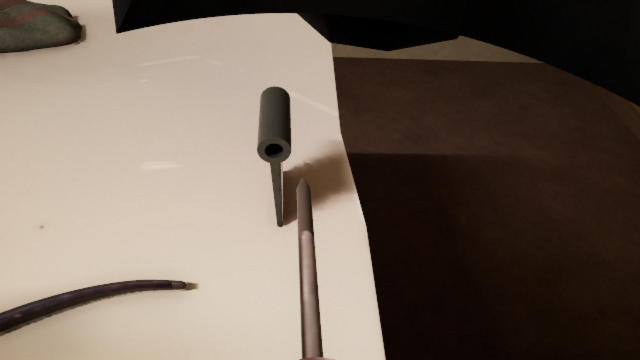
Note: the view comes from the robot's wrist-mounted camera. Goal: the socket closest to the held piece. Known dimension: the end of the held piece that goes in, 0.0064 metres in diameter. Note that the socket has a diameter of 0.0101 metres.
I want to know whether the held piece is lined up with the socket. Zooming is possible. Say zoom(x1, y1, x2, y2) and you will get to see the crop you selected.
zoom(230, 90, 380, 240)
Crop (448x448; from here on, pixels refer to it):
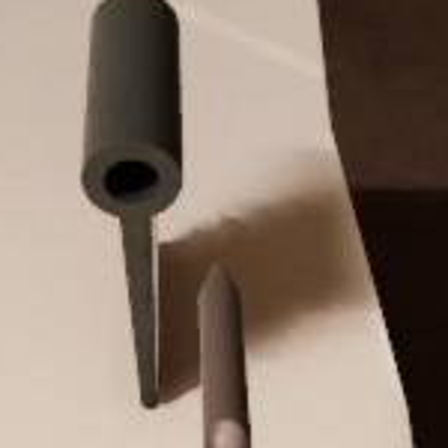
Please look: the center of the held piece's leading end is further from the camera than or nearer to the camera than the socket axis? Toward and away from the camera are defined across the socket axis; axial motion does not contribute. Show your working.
Leading end at (218, 266), socket at (132, 181)
Gap along the axis ≈ 29.3 mm
Pushed straight in, it lands at (212, 150)
Its miss has a component of 30.7 px nearer to the camera
Scale that way ≈ 4.37 px/mm
Offset = 30.7 / 4.37 = 7.0 mm
Final answer: nearer
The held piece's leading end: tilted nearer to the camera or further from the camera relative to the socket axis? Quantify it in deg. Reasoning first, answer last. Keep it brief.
If it were straight, the held piece would be seen about 44° from end-on
It's seen about 36° from end-on
Its tail end leans 44 - 36 = 8° nearer to the camera, so its leading end points further from the camera
Final answer: further, 8 degrees
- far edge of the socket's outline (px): (133, 203)
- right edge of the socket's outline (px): (161, 181)
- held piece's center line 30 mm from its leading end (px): (224, 391)
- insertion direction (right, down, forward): [-0.06, -0.70, 0.71]
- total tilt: 8 degrees
